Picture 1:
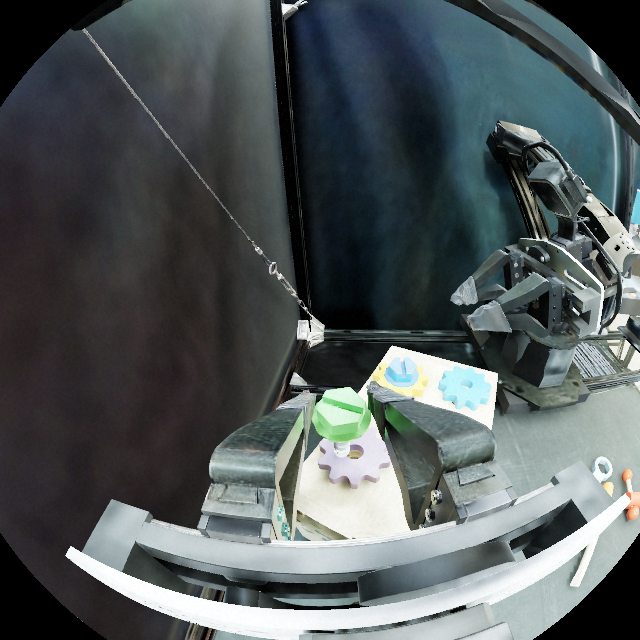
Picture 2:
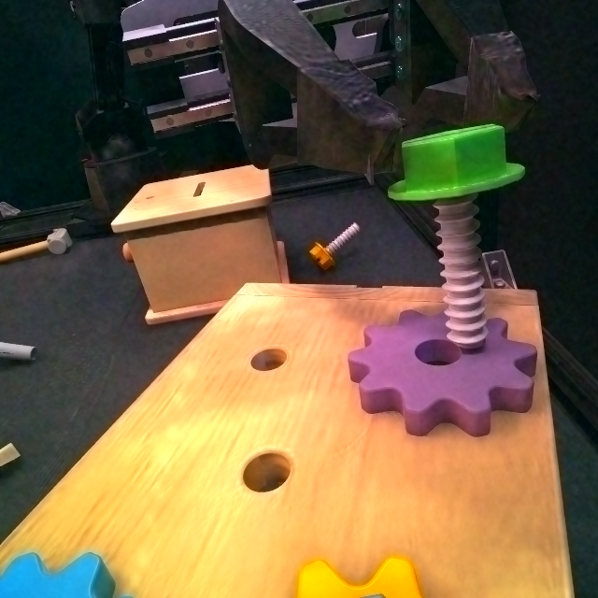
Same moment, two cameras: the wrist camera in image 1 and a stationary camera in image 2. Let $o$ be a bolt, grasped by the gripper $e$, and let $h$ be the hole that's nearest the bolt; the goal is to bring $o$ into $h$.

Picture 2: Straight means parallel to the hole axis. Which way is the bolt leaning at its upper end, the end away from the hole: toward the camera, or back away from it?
Back away from it
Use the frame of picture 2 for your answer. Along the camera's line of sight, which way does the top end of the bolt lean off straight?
Away from the camera
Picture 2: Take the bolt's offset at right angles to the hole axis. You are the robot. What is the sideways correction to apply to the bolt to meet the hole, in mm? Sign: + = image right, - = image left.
-8 mm
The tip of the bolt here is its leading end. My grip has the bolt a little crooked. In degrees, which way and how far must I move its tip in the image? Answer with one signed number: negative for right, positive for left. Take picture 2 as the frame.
5°
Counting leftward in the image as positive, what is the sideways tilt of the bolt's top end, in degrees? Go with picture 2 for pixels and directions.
5°
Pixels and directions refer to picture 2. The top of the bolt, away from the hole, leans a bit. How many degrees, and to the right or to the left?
5° to the left
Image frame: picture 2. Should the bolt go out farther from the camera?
No
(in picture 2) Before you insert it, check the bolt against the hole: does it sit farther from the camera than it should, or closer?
Farther
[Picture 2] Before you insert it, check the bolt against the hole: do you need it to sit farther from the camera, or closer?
Closer
